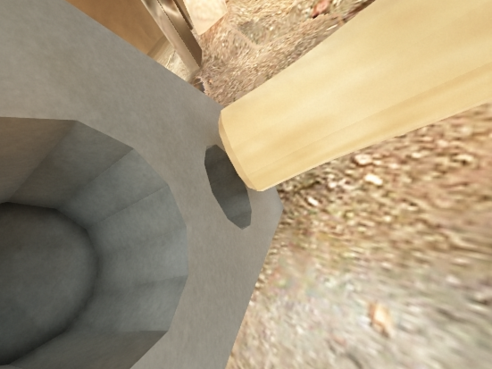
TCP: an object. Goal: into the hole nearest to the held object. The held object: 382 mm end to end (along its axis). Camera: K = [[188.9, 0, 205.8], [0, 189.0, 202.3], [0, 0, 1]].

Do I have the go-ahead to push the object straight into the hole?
No. Tilt the object's rear end 4.1 degrees closer to the camera, pivoting on its leading end. Move the object 9.3 mm down in the image and 3.0 mm closer to the camera. Then guide it straight in.
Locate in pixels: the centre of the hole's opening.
(231, 185)
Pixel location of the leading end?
(237, 155)
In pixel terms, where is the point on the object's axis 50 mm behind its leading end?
(405, 64)
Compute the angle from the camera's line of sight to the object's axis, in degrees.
79.3 degrees
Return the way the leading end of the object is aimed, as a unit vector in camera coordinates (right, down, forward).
[-0.82, 0.38, 0.42]
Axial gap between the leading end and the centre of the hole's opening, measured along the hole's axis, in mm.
6.1 mm
